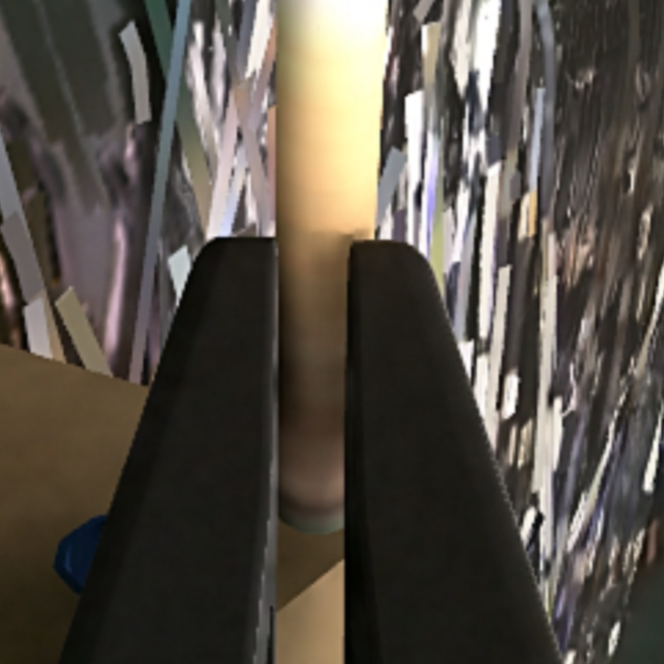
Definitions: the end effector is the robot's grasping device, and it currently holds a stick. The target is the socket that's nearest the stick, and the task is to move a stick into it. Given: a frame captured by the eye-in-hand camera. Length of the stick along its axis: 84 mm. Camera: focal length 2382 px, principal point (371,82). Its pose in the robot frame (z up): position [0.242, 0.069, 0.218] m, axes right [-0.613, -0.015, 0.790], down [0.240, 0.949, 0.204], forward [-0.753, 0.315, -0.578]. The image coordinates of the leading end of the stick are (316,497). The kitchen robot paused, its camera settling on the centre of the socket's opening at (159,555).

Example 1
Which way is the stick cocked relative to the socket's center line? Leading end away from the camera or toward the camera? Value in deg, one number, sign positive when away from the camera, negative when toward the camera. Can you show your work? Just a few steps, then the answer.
If it were straight, the stick would be seen about 62° from end-on
It's seen about 37° from end-on
Its back end leans 62 - 37 = 25° toward the camera, so its leading end points away from the camera
Answer: 25

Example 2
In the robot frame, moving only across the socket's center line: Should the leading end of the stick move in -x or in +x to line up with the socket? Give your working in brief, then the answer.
Move right ≈ -8.3 mm, along [-0.66, 0.00, 0.76]
Move away from the camera ≈ 1.0 mm, along [-0.76, 0.00, -0.66]
x: -8.3 × -0.66 + 1.0 × -0.76 = 4.7 mm
Answer: +x

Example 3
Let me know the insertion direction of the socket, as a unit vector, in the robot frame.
[0.00, 1.00, 0.00]

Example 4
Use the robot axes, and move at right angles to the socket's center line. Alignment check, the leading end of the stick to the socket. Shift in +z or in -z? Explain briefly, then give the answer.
Move right ≈ -8.3 mm, along [-0.66, 0.00, 0.76]
Move away from the camera ≈ 1.0 mm, along [-0.76, 0.00, -0.66]
z: -8.3 × 0.76 + 1.0 × -0.66 = -7.0 mm
Answer: -z

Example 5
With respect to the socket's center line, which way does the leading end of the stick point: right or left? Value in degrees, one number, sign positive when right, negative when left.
0

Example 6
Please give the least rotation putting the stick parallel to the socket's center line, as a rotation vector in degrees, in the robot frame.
[16, 0, -19]

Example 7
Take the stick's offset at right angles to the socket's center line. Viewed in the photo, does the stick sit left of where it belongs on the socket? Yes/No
No

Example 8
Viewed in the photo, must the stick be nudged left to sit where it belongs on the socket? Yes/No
Yes

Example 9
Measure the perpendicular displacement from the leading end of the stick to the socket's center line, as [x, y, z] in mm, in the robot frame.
[4.7, 0.0, -7.0]

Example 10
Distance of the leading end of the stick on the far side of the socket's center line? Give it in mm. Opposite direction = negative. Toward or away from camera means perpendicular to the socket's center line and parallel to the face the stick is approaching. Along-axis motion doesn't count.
-1.0
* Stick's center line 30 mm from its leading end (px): (329,83)
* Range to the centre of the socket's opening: 13.0 cm
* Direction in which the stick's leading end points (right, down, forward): [-0.03, 0.72, 0.69]
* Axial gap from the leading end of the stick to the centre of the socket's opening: 3.9 mm
